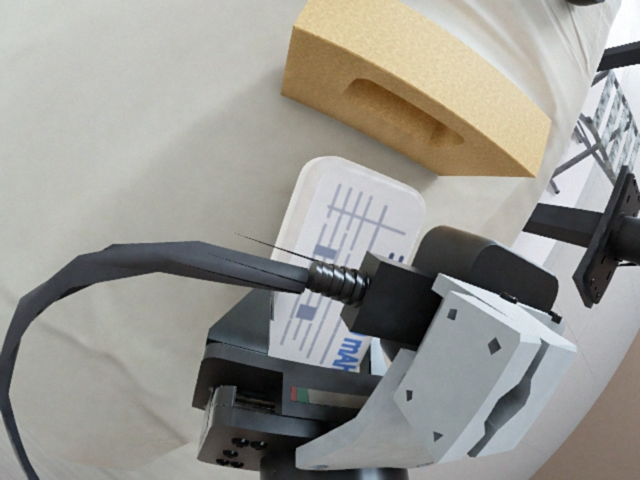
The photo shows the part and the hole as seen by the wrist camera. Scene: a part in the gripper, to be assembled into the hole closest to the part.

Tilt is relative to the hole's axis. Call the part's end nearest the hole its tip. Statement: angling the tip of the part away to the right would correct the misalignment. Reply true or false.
true

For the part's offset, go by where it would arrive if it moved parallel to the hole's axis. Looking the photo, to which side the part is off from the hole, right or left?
Left

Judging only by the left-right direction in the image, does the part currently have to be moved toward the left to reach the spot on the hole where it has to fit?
No

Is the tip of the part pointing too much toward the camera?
Yes
